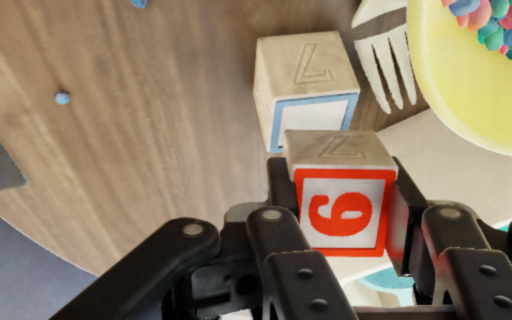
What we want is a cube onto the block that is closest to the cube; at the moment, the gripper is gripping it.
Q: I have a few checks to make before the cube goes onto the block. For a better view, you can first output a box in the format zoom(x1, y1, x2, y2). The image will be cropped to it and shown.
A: zoom(180, 60, 420, 300)
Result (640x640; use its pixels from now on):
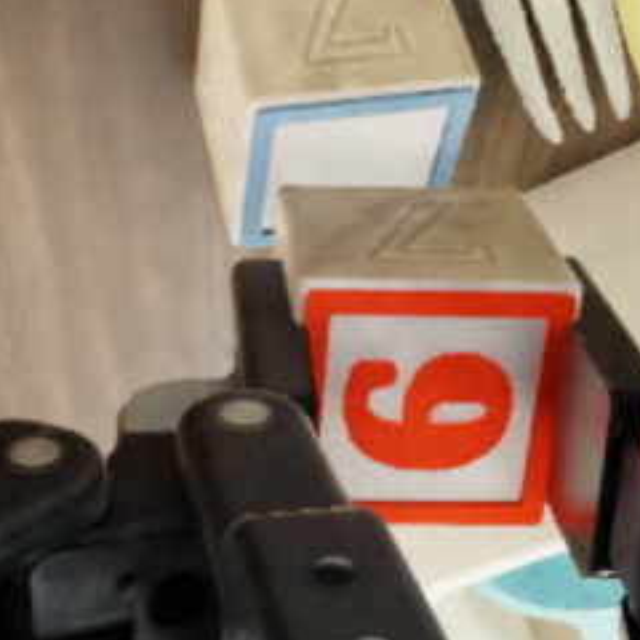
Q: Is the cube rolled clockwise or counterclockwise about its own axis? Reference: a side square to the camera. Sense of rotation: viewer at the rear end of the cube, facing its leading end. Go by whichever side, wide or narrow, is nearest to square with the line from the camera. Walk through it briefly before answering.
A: Across its leading end, its midline runs from (269,294) to (507,297)
Square to the camera, that would run from (275,335) to (503,255)
So it's rolled about 22° clockwise
Answer: Clockwise
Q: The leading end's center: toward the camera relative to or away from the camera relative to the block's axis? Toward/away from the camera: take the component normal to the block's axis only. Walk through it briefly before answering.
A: Leading end at (388,295), block at (352,174)
Gap along the axis ≈ 16.1 mm
Pushed straight on, it lands at (357,196)
Its miss has a component of 22.1 px away from the camera
Scale that way ≈ 4.33 px/mm
Offset = 22.1 / 4.33 = 5.1 mm
Answer: Away
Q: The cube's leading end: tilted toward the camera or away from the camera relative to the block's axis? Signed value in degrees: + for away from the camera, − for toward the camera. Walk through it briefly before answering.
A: If it were straight, the cube would be seen about 60° from end-on
It's seen about 26° from end-on
Its rear end leans 60 - 26 = 34° toward the camera, so its leading end points away from the camera
Answer: +34
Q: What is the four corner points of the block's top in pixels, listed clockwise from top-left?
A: (255,114), (480,89), (435,226), (237,251)
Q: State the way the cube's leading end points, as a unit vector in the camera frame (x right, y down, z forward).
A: [-0.03, -0.40, 0.92]
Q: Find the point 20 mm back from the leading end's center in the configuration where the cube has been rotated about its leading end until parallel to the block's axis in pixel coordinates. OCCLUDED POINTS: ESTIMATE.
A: (432,434)
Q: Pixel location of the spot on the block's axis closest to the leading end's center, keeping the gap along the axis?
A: (384,275)
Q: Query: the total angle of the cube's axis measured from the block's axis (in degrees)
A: 34
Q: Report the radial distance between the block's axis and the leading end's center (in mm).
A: 5.1
